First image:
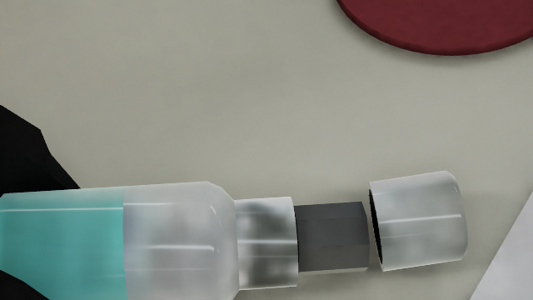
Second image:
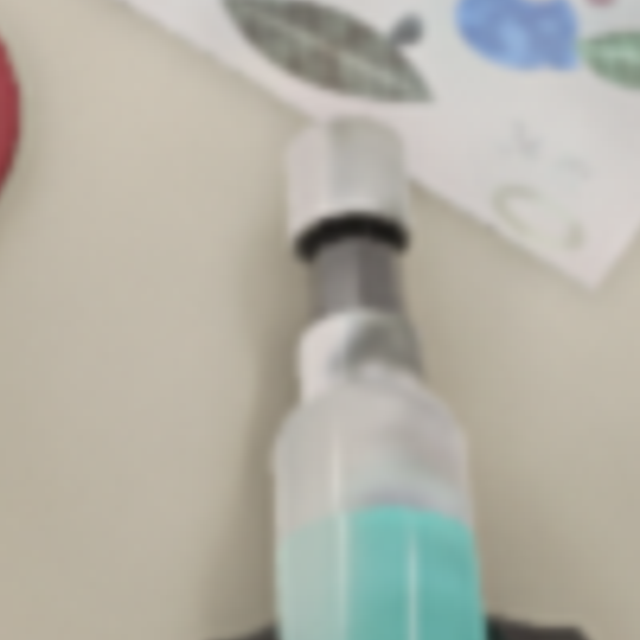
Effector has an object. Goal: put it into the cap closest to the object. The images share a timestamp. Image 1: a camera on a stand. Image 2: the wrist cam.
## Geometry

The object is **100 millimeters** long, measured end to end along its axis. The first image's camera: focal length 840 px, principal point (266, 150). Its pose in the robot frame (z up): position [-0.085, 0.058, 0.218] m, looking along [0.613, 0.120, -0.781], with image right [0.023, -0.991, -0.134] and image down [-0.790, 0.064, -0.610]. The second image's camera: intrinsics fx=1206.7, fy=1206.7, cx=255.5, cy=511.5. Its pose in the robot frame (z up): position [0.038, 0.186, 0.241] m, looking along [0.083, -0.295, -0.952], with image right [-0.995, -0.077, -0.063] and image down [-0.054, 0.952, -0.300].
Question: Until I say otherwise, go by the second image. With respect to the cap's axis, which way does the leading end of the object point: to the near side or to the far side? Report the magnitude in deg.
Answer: Far side, 9°
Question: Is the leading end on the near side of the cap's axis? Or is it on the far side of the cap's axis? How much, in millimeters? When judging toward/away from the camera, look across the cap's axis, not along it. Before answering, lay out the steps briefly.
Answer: The second image: leading end at (354, 267), cap at (351, 243)
The first image: leading end at (362, 236), cap at (375, 226)
Let g be the gap along the axis, d the offset away from the second image's camera, and s the offset to the right in the second image
s ≈ 0.3 mm
In the second image it looks 5.0 mm out along the axis: 0.87 g + 0.5 d = 5.0
In the first image it looks 2.2 mm across the axis (down is positive): 0.57 d + 0.82 s = 2.2
Solving: g = 3.8 mm, d = 3.4 mm
Answer: Far side, 3.4 mm
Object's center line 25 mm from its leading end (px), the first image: (274, 242)
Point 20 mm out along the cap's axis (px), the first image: (304, 237)
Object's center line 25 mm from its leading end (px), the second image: (362, 369)
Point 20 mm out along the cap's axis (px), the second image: (357, 331)
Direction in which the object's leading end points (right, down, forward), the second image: [-0.02, -0.90, 0.44]
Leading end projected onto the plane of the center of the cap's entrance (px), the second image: (353, 251)
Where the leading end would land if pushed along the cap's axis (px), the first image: (376, 234)
